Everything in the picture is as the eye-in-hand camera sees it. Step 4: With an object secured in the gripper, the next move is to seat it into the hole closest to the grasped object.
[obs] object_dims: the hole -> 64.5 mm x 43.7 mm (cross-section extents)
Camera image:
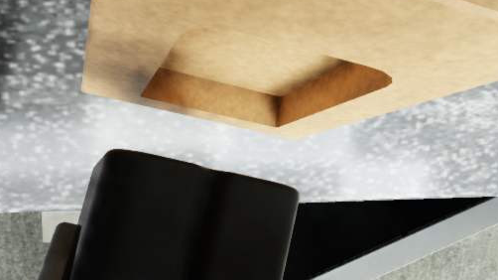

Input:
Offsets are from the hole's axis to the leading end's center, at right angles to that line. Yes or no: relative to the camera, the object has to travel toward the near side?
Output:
Yes

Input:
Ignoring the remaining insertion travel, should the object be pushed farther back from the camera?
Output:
No.

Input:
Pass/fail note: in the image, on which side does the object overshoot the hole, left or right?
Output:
Left
